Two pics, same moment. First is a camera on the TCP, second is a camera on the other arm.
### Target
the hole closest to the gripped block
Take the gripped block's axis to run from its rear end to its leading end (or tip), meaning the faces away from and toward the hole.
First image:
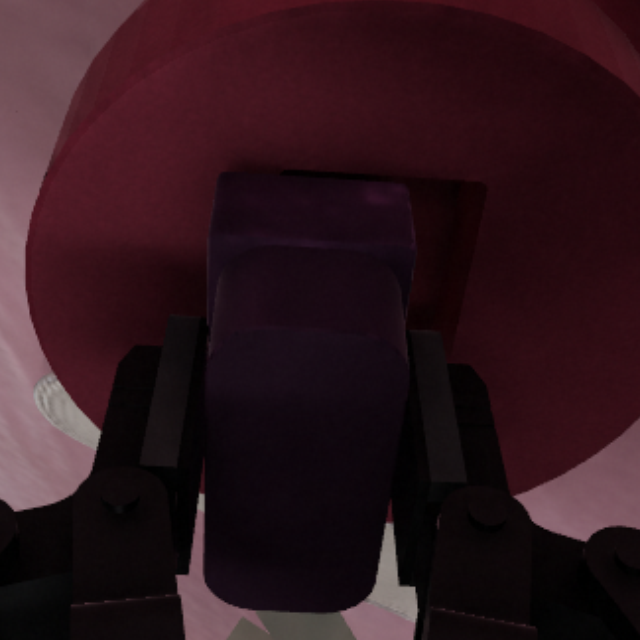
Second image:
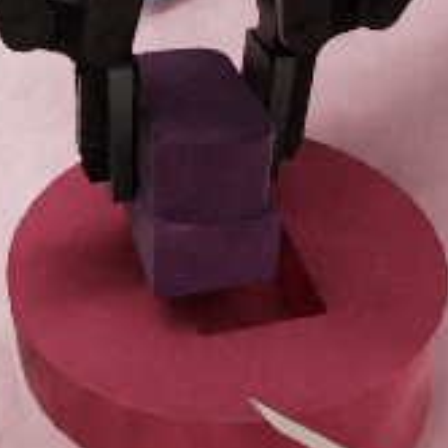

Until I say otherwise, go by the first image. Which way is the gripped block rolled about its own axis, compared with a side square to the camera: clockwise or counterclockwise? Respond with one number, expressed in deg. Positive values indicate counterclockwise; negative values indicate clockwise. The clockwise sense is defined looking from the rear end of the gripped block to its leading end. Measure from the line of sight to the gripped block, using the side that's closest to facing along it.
-3
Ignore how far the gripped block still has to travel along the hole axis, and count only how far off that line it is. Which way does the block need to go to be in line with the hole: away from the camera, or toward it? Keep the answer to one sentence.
It needs to go away from the camera.
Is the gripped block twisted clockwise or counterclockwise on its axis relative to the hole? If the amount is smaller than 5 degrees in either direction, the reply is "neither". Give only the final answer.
neither
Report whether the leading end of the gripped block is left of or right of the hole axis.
left
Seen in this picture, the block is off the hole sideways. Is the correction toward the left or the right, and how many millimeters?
Toward the right, 11.7 mm
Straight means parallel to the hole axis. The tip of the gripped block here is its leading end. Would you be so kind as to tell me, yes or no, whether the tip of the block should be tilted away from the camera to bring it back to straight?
No
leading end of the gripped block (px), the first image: (301, 332)
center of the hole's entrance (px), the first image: (364, 323)
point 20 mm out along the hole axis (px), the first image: (366, 400)
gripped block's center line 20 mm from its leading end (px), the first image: (299, 405)
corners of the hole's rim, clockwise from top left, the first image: (279, 168), (489, 182), (431, 444), (265, 434)
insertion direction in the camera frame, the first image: [0.01, -0.70, 0.71]
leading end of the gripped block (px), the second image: (187, 222)
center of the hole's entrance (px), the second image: (230, 243)
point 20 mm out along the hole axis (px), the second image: (237, 185)
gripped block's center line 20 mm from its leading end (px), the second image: (190, 157)
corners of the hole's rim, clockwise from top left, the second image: (147, 184), (257, 169), (328, 313), (199, 337)
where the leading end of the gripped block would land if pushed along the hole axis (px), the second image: (186, 242)
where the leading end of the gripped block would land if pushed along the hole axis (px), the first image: (302, 306)
